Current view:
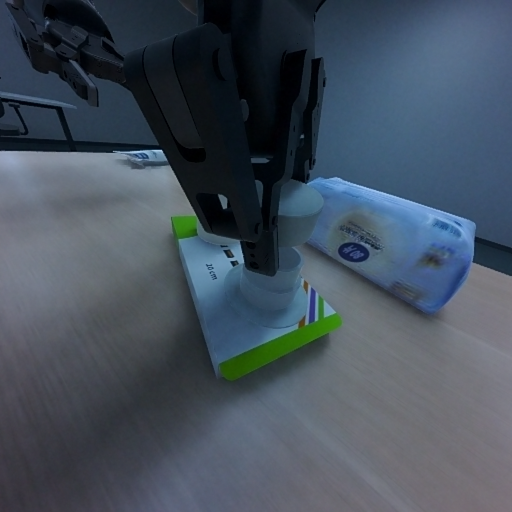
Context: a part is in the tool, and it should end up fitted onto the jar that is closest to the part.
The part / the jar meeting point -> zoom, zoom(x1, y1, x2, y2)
zoom(230, 160, 370, 300)
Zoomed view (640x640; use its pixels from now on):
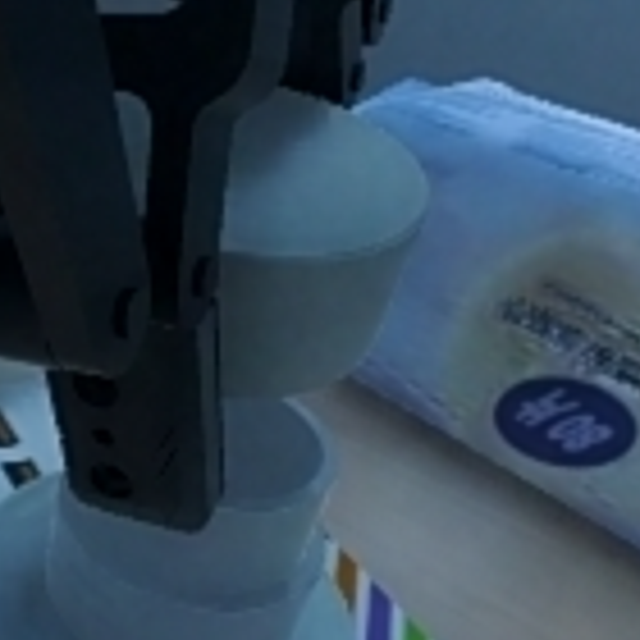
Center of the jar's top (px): (216, 427)
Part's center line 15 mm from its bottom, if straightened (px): (236, 196)
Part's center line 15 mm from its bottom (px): (231, 203)
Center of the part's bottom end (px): (213, 287)
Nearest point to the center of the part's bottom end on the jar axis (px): (252, 301)
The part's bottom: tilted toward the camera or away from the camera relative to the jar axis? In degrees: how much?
11 degrees away
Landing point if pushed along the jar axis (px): (181, 414)
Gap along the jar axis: 24.7 mm
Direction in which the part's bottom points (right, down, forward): [-0.10, 0.70, 0.71]
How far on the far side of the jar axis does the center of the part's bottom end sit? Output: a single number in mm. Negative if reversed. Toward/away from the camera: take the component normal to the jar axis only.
1.4
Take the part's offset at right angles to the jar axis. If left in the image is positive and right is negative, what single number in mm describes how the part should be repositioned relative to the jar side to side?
-6.6 mm
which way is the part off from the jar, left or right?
left
